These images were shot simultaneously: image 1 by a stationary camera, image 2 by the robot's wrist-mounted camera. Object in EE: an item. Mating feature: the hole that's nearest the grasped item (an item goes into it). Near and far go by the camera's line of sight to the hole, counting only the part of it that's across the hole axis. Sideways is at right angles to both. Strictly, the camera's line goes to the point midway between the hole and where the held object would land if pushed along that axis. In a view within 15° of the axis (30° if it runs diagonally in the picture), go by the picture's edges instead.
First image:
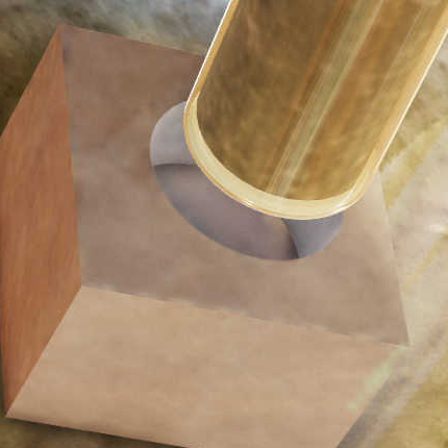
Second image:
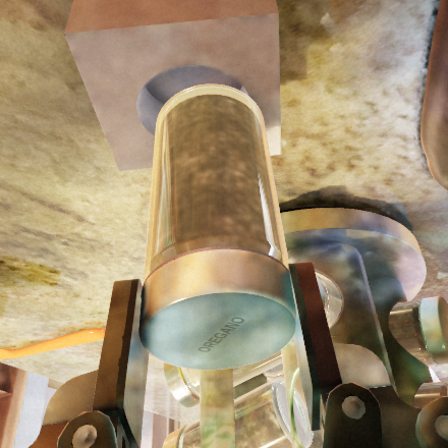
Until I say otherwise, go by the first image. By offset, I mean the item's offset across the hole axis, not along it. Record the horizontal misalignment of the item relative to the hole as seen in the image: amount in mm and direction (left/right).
2 mm right
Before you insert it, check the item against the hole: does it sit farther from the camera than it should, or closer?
Farther
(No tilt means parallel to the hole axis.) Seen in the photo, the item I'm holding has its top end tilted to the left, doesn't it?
Yes
